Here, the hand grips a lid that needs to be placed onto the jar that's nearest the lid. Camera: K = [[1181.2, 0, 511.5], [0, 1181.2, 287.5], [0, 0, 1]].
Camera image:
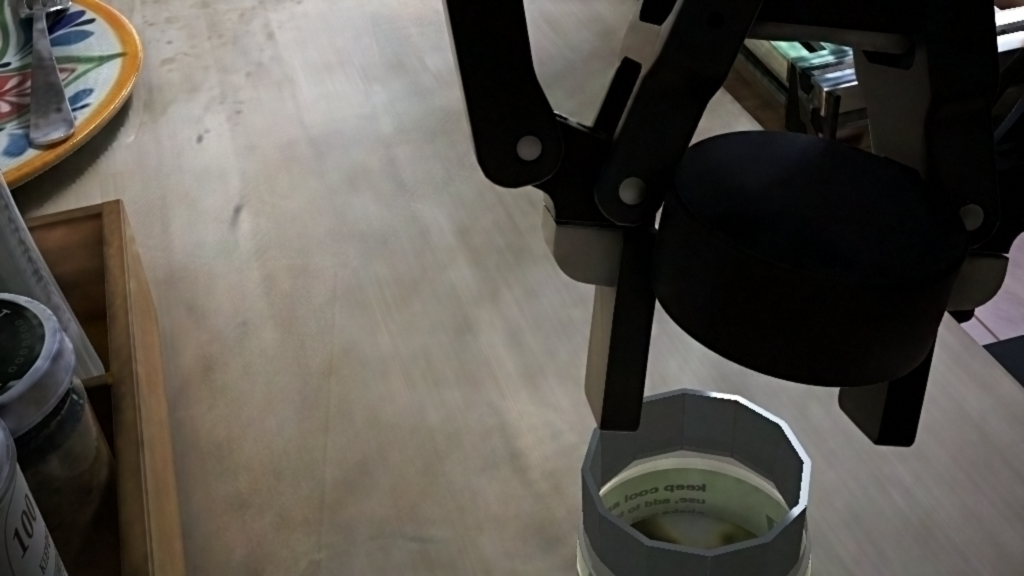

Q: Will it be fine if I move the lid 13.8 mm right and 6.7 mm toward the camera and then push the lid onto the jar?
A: No. That move goes the wrong way. Tilt the lid's upper end 9° left and 4° toward the camera, pivoting on its bottom. Shift the lid 13.8 mm left and 6.7 mm toward the camera. Then push it straight on.
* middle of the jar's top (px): x=696, y=465
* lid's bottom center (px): x=788, y=297
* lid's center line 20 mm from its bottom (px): x=820, y=198
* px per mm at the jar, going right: 5.4
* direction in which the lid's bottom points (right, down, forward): [-0.12, 0.81, 0.58]
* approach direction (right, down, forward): [0.06, 0.79, 0.61]

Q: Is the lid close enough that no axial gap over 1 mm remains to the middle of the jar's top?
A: no
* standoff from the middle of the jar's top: 36.4 mm
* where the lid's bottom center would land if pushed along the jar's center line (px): x=772, y=447
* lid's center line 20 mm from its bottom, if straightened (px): x=799, y=200
